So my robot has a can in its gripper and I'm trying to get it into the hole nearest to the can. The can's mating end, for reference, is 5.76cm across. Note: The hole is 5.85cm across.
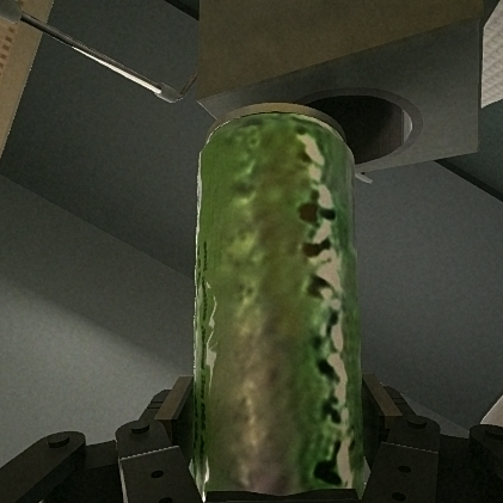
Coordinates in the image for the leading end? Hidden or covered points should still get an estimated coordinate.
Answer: [276, 145]
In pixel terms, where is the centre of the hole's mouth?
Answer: [342, 136]
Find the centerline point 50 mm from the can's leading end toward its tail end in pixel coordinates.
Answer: [276, 275]
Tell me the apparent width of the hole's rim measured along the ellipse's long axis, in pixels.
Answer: 136 px
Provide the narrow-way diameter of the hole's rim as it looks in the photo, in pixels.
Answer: 70 px
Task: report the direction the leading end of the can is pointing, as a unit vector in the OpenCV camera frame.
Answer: [-0.01, -0.99, 0.14]
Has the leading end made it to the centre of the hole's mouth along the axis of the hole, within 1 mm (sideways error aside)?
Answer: No
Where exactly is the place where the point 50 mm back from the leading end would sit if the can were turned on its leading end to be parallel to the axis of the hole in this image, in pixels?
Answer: [274, 276]
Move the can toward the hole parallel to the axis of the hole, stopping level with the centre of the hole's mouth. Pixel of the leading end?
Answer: [276, 100]
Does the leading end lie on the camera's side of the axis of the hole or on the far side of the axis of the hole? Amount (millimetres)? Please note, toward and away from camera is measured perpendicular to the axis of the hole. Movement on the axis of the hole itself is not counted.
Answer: Camera's side, 27.6 mm
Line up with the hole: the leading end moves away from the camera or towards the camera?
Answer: Away
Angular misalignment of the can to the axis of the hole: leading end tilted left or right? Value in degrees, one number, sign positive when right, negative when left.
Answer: -1
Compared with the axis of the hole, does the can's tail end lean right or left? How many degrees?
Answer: Right, 1°
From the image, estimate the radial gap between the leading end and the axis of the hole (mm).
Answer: 38.5 mm
